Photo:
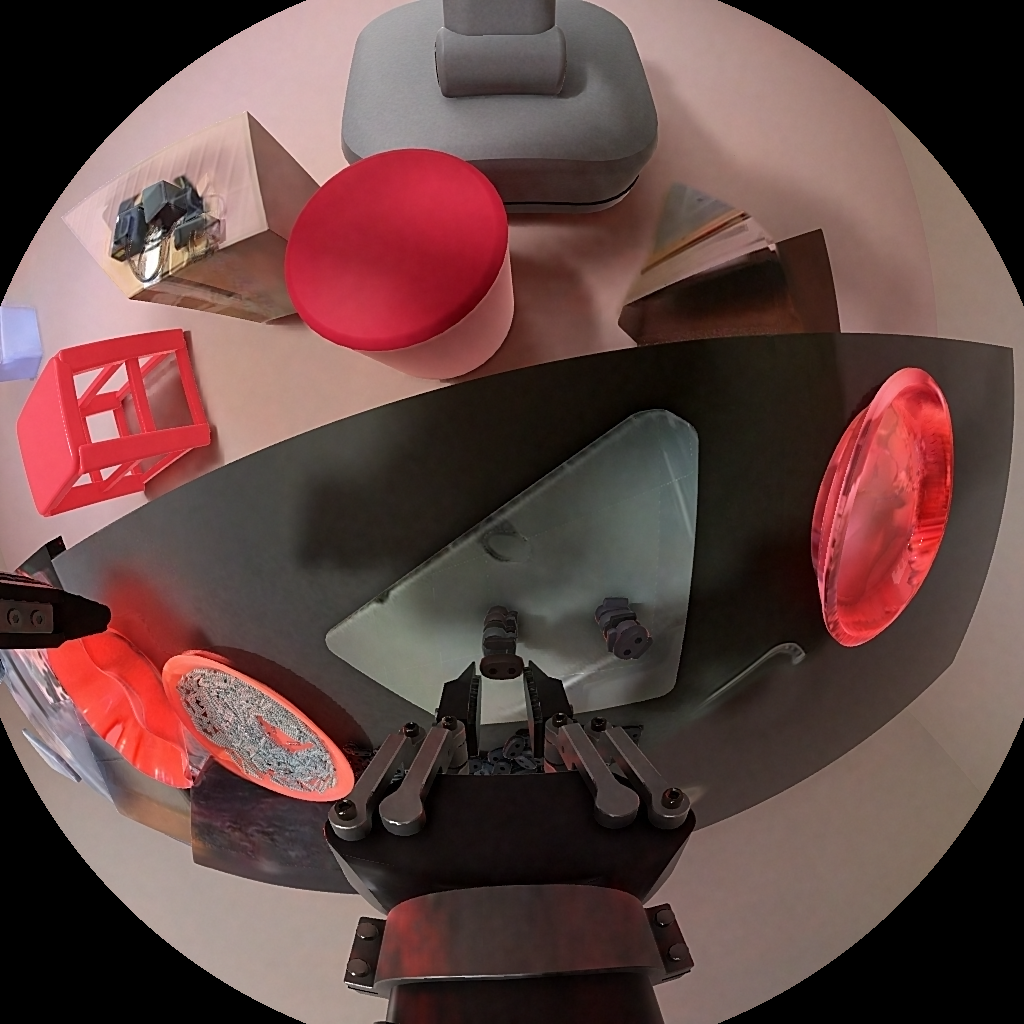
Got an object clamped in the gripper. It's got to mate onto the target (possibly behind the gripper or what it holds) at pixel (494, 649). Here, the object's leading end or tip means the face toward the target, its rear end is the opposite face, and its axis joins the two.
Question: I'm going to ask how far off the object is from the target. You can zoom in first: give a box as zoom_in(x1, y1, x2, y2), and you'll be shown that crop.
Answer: zoom_in(450, 590, 550, 690)
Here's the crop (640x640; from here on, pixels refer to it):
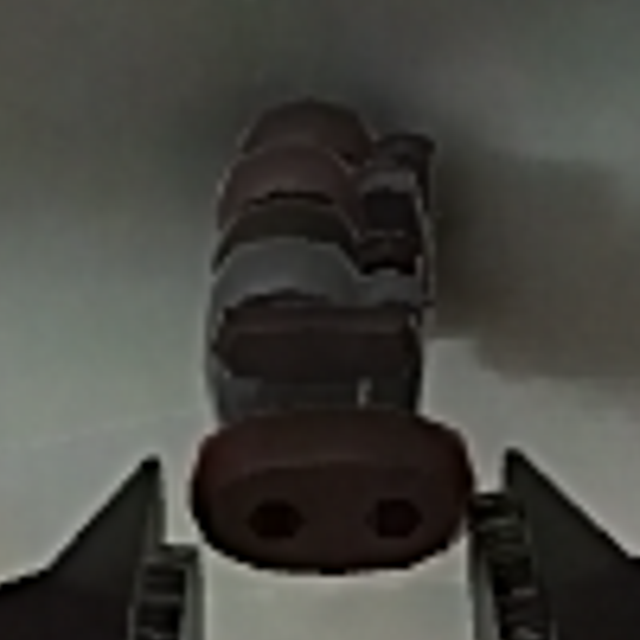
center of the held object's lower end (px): (331, 460)
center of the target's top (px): (287, 381)
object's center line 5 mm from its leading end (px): (333, 501)
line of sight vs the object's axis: 41 degrees
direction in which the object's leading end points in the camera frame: [-0.06, -0.31, 0.95]
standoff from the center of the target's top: 9.4 mm
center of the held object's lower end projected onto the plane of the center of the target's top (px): (329, 386)

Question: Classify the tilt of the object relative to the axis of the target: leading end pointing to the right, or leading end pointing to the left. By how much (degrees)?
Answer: 1 degree left

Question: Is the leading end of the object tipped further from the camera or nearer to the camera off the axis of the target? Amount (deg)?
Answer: 1 degree further
